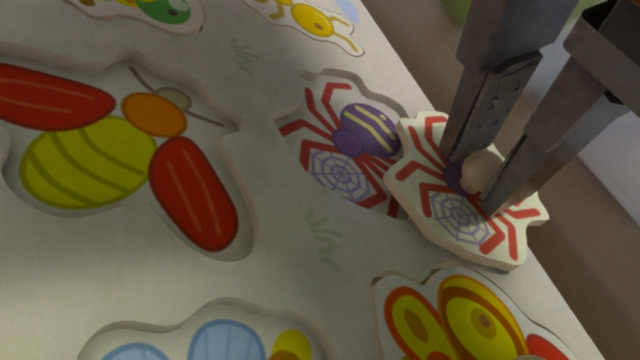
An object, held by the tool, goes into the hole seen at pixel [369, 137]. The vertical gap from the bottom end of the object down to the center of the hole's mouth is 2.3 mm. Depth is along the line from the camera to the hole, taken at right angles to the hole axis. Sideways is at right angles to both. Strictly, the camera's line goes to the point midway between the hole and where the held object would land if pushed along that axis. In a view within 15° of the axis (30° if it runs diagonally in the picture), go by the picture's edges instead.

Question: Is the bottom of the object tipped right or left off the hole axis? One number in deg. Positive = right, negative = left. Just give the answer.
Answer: 2.7
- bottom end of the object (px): [465, 186]
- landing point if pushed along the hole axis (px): [460, 190]
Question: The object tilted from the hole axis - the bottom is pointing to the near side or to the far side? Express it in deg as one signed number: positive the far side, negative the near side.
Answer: 2.5
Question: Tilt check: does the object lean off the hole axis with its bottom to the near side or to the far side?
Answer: far side
